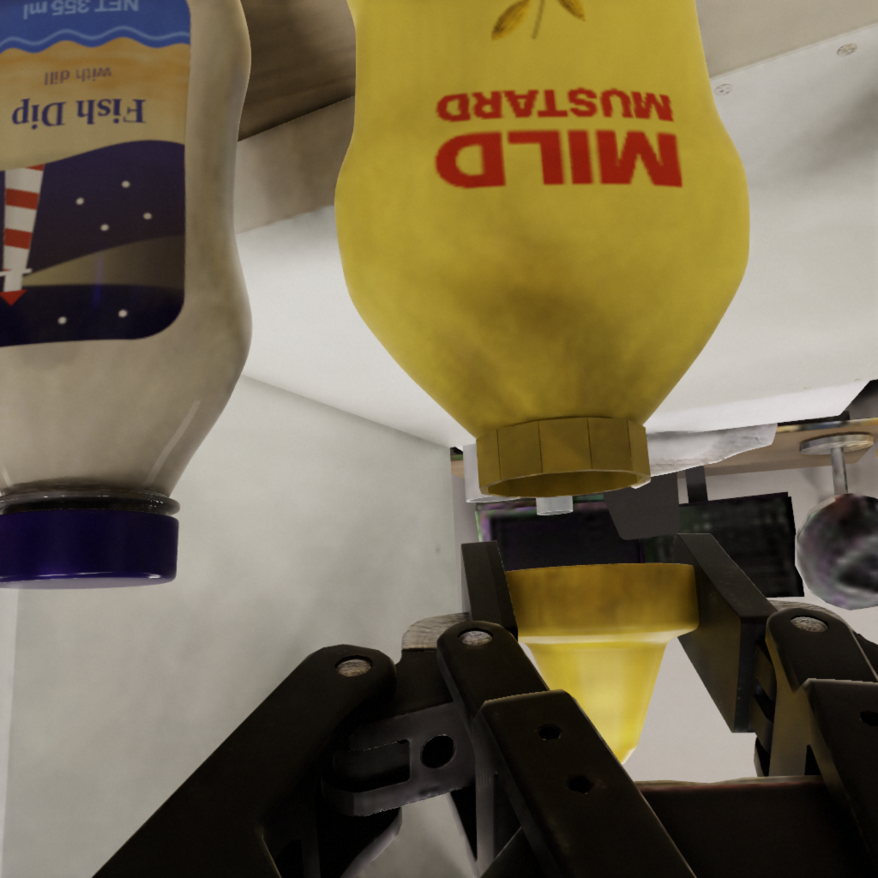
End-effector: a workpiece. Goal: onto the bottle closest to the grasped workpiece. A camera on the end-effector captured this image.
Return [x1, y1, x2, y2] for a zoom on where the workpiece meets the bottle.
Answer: [340, 410, 750, 820]
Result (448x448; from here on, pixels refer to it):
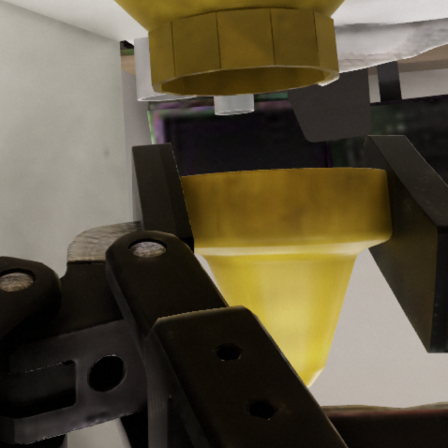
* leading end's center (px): (274, 175)
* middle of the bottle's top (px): (243, 82)
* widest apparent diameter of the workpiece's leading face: 219 px
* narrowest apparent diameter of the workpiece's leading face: 12 px
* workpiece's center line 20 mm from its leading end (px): (283, 292)
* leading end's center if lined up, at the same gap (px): (251, 175)
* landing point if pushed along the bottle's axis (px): (266, 87)

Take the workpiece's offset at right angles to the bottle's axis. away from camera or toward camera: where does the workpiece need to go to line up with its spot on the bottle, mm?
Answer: toward camera, 8 mm

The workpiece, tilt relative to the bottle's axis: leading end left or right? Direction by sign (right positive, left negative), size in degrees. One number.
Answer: +1.1

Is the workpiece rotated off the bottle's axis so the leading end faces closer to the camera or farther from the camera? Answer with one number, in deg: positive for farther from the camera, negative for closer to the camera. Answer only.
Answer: +0.5

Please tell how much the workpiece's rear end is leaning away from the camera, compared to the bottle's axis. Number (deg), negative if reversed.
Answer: -0.5
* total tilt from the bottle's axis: 1.2 degrees
